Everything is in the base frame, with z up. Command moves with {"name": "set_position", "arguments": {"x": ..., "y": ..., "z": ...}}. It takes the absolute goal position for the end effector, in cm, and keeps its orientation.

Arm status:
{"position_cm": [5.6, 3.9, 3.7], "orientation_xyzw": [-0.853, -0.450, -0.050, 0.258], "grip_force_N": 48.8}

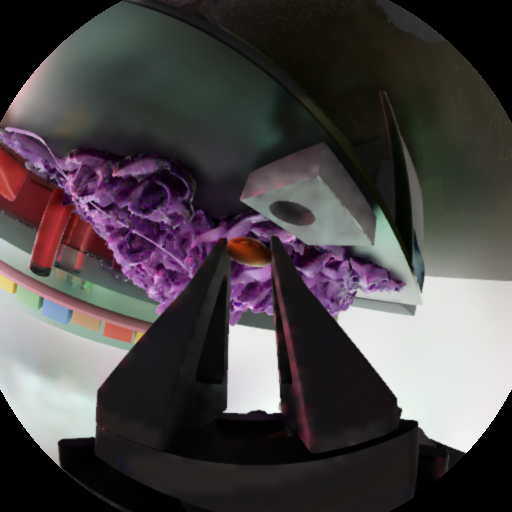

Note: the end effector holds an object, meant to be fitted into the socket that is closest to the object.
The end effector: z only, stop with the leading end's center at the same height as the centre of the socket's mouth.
{"name": "set_position", "arguments": {"x": 5.6, "y": 3.9, "z": 2.0}}
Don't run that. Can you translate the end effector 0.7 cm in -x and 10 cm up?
{"name": "set_position", "arguments": {"x": 4.9, "y": 3.9, "z": 13.7}}
